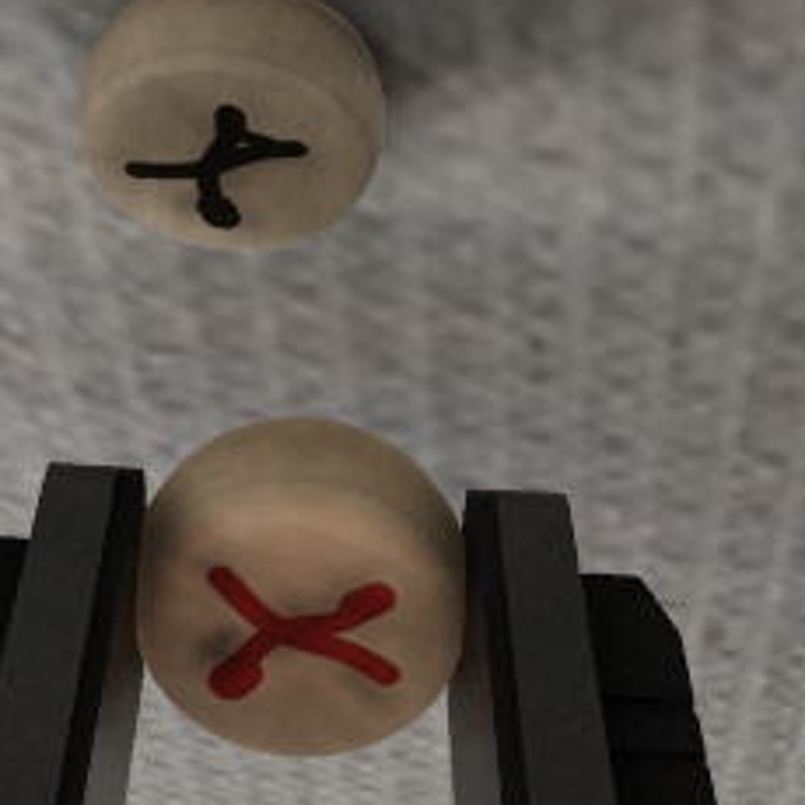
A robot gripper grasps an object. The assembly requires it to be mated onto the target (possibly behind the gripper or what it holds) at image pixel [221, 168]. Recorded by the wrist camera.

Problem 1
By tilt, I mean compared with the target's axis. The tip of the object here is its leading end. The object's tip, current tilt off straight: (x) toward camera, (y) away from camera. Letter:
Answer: y

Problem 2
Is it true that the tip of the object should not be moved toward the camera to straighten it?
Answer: No

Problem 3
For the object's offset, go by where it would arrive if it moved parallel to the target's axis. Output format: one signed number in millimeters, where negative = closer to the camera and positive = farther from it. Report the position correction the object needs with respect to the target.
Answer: -14

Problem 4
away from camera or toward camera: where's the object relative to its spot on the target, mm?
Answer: away from camera, 14 mm
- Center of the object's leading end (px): (301, 542)
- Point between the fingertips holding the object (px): (297, 635)
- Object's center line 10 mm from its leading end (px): (298, 624)
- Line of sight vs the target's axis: 50 deg
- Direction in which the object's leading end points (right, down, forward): [0.07, -0.36, 0.93]
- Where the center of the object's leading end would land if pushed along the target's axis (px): (330, 287)
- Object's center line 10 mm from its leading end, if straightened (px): (287, 665)
